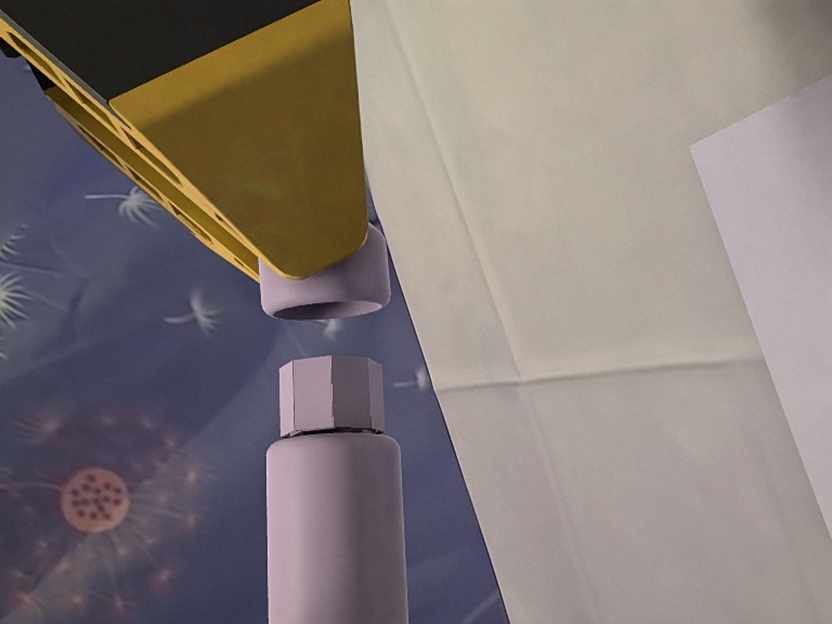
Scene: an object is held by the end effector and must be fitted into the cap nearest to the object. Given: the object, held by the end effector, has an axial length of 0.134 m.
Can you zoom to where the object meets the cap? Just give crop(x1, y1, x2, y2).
crop(110, 144, 590, 624)
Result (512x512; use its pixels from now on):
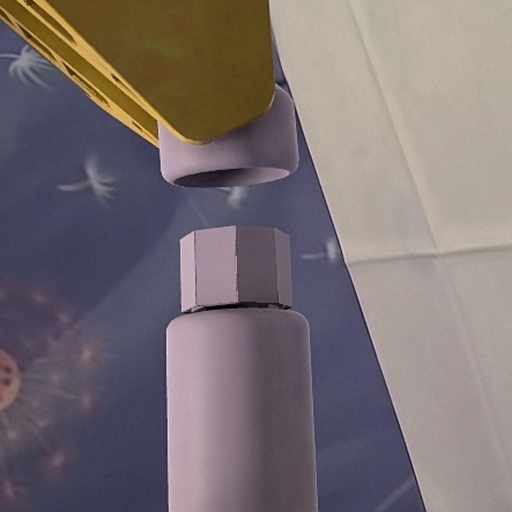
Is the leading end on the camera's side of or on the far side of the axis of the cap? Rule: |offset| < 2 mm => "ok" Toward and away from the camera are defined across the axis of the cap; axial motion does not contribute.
ok
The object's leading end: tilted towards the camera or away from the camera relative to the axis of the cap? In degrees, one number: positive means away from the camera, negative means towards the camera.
7
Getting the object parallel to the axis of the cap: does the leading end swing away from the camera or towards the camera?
Towards
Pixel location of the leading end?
(235, 237)
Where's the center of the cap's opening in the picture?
(231, 177)
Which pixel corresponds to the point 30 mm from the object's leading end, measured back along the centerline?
(241, 436)
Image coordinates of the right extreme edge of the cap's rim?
(290, 172)
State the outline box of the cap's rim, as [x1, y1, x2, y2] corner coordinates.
[172, 167, 289, 187]
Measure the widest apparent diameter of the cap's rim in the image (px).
117 px
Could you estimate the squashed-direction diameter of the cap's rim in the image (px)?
18 px
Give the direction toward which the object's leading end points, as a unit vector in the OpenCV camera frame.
[-0.05, -0.96, 0.26]
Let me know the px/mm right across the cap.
6.4
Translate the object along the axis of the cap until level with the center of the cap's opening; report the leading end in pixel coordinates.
(230, 177)
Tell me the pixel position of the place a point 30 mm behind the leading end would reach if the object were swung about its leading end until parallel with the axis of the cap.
(251, 434)
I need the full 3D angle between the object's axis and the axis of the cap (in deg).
7 deg
